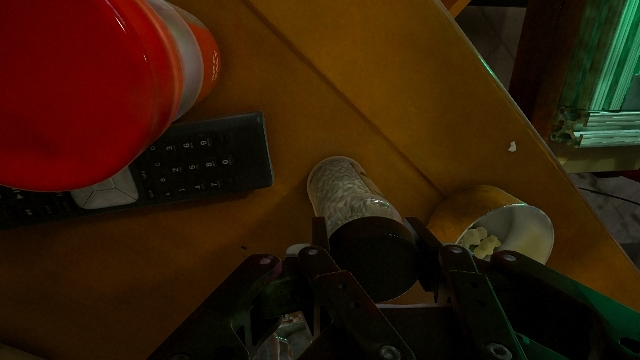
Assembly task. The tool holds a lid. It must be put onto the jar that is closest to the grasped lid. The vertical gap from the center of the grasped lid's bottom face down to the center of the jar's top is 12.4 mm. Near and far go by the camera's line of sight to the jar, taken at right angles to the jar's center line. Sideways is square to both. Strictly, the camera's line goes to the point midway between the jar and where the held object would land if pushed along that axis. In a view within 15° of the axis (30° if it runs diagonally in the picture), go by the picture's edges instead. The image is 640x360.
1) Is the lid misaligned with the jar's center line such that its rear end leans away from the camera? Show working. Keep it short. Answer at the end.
Leading end at x=369, y=252
10 mm back along its center line: x=372, y=267
If it were straight, that would be at x=375, y=265
The difference has a component of 0.9 px away from the camera
At about 1.68 px/mm, that's 0.9 / 1.68 = 0.5 mm
Its rear end leans asin(0.5 / 10) = 3° that way, so its leading end points toward the camera
=> yes
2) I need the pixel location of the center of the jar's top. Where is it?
x=364, y=237
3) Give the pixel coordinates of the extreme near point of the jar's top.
x=348, y=205
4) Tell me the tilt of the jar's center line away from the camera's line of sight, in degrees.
37
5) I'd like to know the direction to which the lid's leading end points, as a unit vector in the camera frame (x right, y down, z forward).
[-0.03, -0.50, 0.87]
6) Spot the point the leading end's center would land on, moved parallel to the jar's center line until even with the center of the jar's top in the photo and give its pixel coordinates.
x=362, y=238
